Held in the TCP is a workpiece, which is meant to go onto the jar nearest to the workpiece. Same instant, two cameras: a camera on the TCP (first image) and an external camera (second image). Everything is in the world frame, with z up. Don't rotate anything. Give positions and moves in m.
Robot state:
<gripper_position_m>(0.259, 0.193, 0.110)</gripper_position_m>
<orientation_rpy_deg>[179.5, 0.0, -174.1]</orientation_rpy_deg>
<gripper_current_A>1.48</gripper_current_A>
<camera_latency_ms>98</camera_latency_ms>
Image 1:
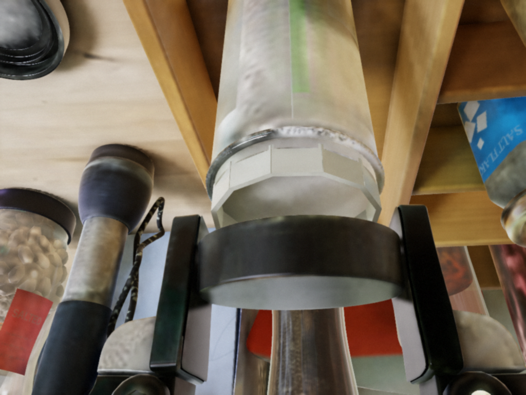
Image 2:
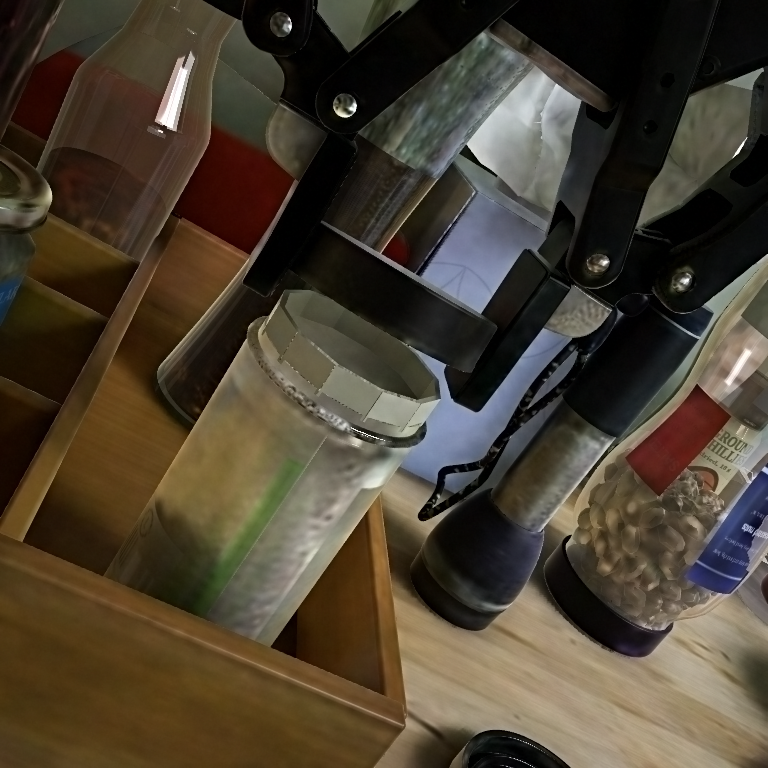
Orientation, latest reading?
[179.5, 0.0, -174.1]
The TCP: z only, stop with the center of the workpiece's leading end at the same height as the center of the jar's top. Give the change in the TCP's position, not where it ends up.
(0.000, 0.000, -0.007)
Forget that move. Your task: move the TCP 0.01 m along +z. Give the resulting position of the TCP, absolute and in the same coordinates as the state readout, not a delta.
(0.259, 0.193, 0.120)
